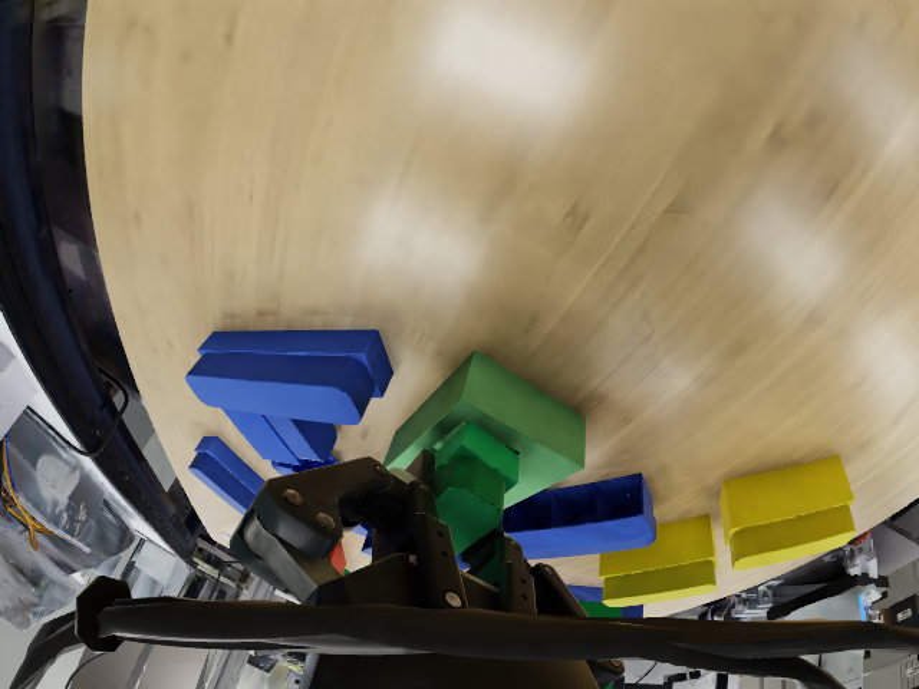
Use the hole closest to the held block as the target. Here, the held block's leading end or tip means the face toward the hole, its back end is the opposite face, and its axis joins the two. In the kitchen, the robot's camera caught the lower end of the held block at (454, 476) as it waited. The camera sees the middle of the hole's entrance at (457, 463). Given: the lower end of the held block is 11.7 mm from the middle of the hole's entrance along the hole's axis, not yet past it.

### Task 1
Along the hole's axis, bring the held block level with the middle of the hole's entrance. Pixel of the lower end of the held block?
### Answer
(459, 456)

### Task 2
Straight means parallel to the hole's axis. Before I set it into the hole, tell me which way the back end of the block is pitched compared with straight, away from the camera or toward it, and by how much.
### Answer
Toward the camera by 19°

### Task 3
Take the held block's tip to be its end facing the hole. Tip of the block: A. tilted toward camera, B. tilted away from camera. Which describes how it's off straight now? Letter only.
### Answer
B

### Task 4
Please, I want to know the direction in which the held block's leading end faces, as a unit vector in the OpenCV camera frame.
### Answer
[0.15, -0.38, 0.92]

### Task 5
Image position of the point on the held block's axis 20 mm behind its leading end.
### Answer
(447, 503)

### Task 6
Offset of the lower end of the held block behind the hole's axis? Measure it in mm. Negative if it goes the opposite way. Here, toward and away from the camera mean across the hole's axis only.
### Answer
-6

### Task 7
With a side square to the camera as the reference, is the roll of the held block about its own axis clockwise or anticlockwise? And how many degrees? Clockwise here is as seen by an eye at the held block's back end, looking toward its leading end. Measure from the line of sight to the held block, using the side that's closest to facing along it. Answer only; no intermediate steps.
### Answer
27° clockwise

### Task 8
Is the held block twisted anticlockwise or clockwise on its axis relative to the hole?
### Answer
Clockwise

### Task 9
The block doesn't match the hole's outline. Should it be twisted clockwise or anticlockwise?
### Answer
anticlockwise

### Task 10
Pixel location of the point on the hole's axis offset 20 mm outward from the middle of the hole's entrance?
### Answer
(448, 495)

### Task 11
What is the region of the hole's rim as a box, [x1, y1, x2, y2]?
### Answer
[403, 421, 520, 494]
